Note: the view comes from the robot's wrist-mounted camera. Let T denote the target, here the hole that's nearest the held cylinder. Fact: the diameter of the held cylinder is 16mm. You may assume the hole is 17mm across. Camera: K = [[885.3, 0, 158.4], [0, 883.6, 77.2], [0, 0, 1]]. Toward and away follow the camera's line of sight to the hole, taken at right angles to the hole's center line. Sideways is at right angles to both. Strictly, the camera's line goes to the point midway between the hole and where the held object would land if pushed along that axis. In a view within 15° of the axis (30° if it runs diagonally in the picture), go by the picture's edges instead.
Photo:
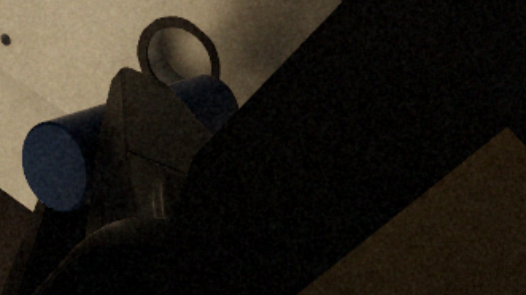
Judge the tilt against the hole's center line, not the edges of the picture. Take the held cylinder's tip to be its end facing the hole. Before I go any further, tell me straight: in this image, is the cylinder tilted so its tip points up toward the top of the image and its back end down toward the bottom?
No
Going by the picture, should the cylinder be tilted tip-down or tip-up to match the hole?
tip-up
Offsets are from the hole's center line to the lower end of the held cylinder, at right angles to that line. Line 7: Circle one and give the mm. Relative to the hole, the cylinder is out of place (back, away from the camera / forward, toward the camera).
Forward, toward the camera, 6.9 mm
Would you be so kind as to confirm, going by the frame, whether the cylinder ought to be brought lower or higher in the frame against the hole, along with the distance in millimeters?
Higher, 12.7 mm
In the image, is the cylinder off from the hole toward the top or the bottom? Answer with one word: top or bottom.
bottom
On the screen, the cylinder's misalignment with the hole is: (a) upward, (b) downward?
(b) downward
